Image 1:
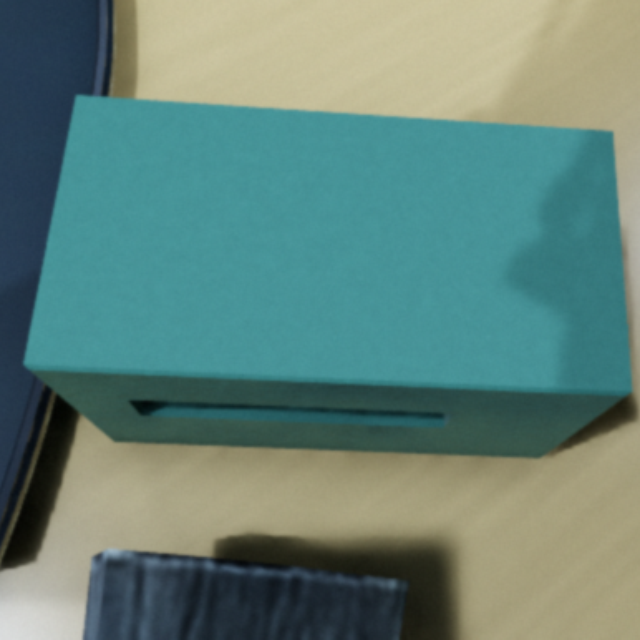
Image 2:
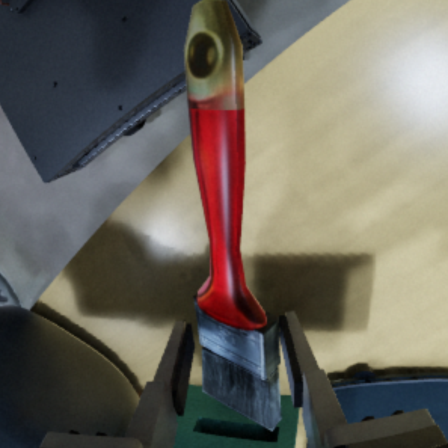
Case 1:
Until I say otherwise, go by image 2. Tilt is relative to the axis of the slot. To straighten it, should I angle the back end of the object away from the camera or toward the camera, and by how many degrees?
Away from the camera, 5.5 degrees
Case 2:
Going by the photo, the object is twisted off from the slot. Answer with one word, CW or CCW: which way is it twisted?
CW
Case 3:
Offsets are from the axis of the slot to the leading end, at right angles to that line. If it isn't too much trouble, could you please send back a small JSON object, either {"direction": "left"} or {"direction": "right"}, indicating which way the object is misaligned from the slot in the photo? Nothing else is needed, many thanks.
{"direction": "right"}
